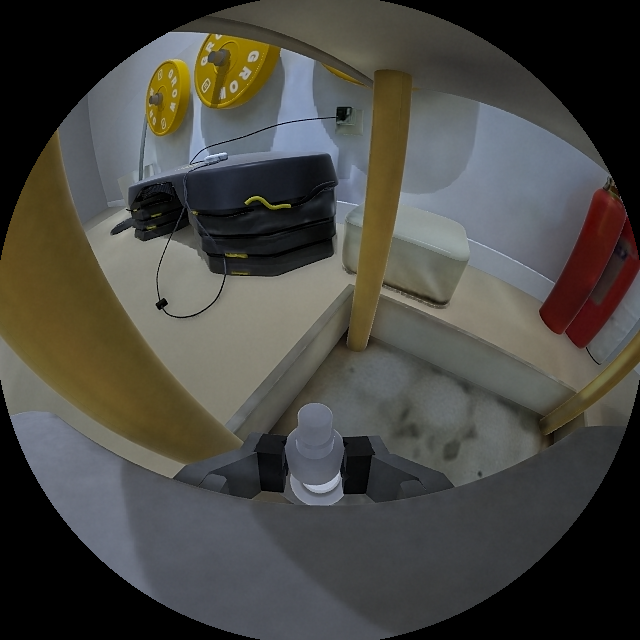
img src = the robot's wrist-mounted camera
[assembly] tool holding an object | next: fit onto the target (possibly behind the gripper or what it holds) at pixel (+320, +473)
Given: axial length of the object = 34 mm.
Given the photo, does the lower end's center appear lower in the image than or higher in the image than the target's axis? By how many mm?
5 mm higher
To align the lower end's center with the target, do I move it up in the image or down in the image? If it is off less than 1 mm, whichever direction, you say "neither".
Down
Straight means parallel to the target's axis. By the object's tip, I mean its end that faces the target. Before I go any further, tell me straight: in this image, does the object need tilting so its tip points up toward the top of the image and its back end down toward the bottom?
Yes
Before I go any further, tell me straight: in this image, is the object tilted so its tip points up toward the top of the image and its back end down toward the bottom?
No
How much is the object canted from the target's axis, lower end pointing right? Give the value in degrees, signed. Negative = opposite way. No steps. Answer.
-1
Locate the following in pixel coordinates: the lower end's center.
(314, 462)
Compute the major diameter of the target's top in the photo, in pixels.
39
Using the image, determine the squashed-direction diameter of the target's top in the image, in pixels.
35
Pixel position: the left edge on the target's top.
(301, 473)
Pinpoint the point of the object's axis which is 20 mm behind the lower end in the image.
(314, 437)
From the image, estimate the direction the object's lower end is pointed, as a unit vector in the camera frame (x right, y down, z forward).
[-0.02, 0.89, 0.46]
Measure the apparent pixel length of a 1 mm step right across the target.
2.4
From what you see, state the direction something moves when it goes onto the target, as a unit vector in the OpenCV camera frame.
[-0.01, 0.69, 0.72]
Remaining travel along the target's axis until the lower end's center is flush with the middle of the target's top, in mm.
Can't tell exactly when looking along the axis: roughly 0 to 11 mm. A look from the side would settle it.
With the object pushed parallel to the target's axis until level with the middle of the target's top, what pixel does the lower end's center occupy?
(314, 463)
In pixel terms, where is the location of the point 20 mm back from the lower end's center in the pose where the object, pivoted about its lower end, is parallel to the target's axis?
(313, 454)
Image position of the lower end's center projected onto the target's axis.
(320, 473)
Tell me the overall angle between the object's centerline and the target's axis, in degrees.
19
